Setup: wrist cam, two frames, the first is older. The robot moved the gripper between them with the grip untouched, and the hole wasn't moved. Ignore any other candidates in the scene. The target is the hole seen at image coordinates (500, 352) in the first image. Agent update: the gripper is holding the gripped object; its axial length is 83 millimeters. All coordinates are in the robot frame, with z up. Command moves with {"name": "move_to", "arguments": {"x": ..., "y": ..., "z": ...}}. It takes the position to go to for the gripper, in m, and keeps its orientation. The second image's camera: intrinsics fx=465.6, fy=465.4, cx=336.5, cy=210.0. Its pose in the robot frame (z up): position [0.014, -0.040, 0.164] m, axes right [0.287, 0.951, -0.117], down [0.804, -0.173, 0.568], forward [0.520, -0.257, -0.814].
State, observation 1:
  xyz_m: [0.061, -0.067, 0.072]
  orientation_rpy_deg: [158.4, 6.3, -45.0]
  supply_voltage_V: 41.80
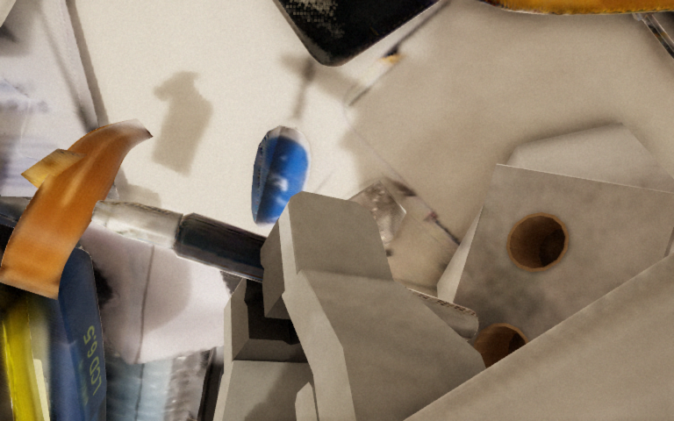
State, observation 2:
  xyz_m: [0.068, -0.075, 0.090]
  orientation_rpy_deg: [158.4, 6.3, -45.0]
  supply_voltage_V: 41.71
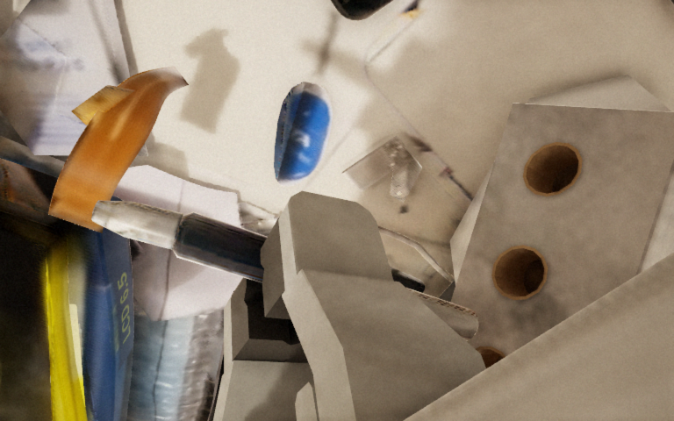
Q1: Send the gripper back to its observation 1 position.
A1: {"name": "move_to", "arguments": {"x": 0.061, "y": -0.067, "z": 0.072}}
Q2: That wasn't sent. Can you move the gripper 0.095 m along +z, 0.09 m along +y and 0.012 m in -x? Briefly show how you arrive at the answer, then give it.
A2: Now at [0.068, -0.075, 0.090]
Move by [-0.012, 0.090, 0.095]
x: 0.068 - 0.012 = 0.056
y: -0.075 + 0.090 = 0.015
z: 0.090 + 0.095 = 0.185
Final answer: {"name": "move_to", "arguments": {"x": 0.056, "y": 0.015, "z": 0.185}}
